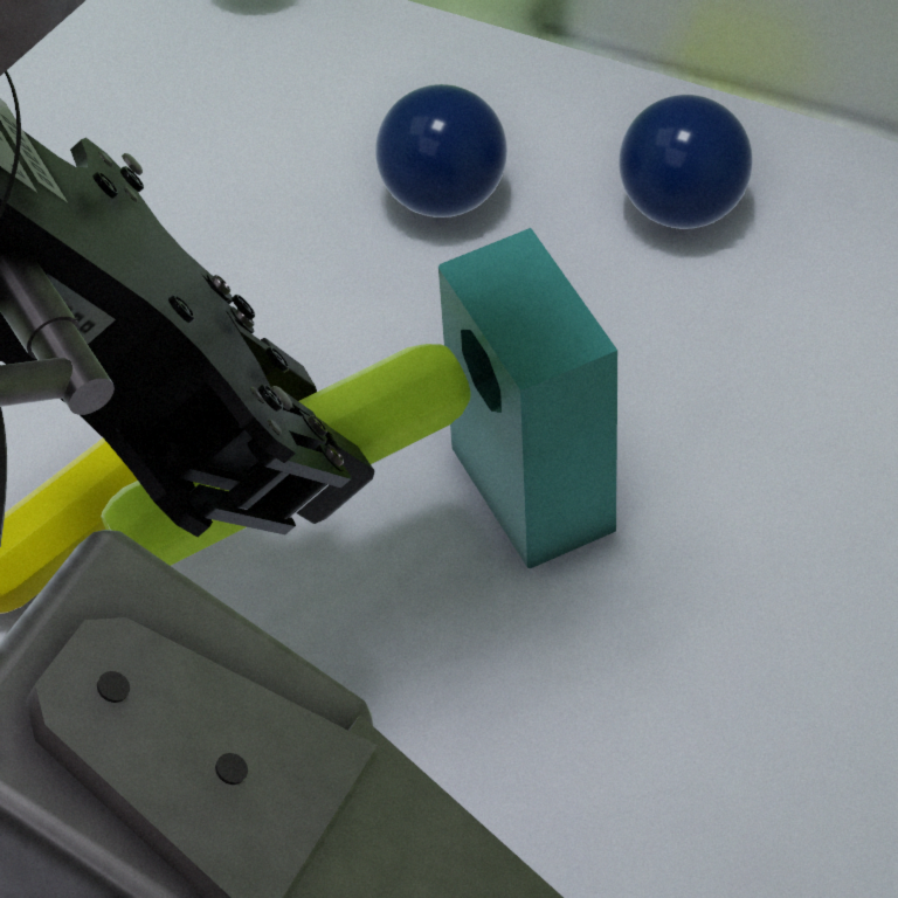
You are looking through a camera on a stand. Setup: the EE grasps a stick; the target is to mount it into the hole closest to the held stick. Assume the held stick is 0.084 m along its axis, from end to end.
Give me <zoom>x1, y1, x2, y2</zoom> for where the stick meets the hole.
<zoom>310, 230, 540, 460</zoom>
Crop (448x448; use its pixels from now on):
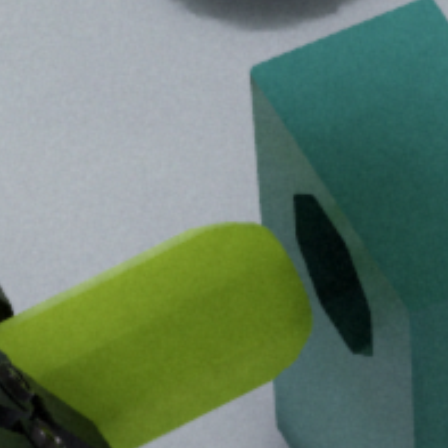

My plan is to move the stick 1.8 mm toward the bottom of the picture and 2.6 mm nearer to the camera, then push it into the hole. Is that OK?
No. Swing the stick's rear end 4 degrees toward the top of the picture, pivoting on its leading end. Then make that move, and guide it straight in.
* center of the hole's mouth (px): [333, 274]
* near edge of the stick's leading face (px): [299, 271]
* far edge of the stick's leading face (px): [270, 283]
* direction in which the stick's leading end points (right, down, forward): [0.87, -0.44, 0.22]
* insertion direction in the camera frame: [0.90, -0.38, 0.24]
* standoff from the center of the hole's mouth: 4.6 mm
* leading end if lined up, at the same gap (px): [296, 290]
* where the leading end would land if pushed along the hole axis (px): [321, 262]
